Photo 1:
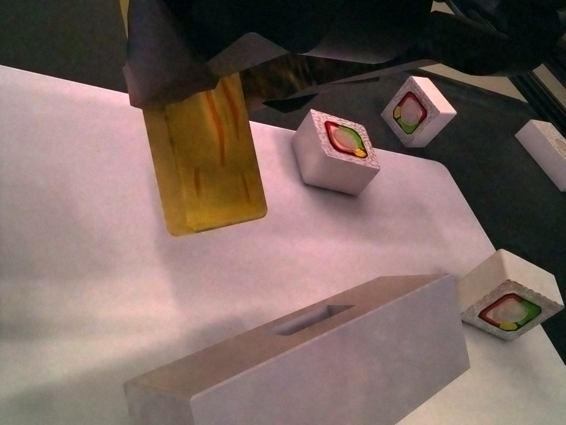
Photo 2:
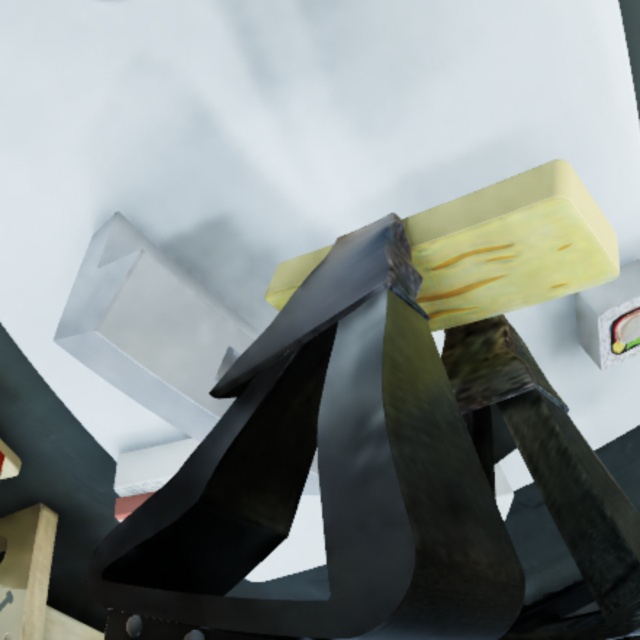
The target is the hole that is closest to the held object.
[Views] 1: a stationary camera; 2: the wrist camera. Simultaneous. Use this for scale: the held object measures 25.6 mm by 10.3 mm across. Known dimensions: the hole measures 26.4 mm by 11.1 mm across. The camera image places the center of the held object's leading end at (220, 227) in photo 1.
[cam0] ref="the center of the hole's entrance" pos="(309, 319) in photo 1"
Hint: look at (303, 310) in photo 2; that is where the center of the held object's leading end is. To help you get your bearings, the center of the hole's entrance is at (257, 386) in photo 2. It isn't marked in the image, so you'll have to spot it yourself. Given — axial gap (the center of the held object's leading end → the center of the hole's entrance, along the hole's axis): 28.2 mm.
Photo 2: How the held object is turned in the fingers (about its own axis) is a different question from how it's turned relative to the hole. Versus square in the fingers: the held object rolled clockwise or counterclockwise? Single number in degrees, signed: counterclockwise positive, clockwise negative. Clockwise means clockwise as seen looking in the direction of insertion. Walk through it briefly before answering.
Across its leading end, its midline runs from (267, 280) to (336, 338)
Square in the fingers, that would run from (266, 283) to (337, 334)
So it's rolled about 5° clockwise
Answer: -5
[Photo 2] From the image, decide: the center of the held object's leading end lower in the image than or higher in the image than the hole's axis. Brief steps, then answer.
Leading end at (303, 310), hole at (257, 386)
Gap along the axis ≈ 28.2 mm
Pushed straight in, it lands at (234, 327)
Its miss has a component of 62.7 px up in the image
Scale that way ≈ 3.56 px/mm
Offset = 62.7 / 3.56 = 17.6 mm
Answer: Higher
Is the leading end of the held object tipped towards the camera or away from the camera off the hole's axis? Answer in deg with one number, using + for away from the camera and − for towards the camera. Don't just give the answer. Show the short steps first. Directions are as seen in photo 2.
If it were straight, the held object would be seen about 44° from end-on
It's seen about 45° from end-on
Its tail end leans 45 - 44 = 1° away from the camera, so its leading end points towards the camera
Answer: -1
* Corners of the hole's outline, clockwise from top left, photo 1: (258, 333), (327, 304), (357, 305), (288, 335)
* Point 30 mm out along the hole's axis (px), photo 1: (286, 206)
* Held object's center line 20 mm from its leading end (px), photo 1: (204, 151)
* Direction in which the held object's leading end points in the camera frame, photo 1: [0.20, 0.98, 0.01]
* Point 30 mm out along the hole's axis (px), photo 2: (333, 376)
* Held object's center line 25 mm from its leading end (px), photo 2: (380, 289)
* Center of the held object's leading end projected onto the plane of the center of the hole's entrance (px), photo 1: (242, 333)
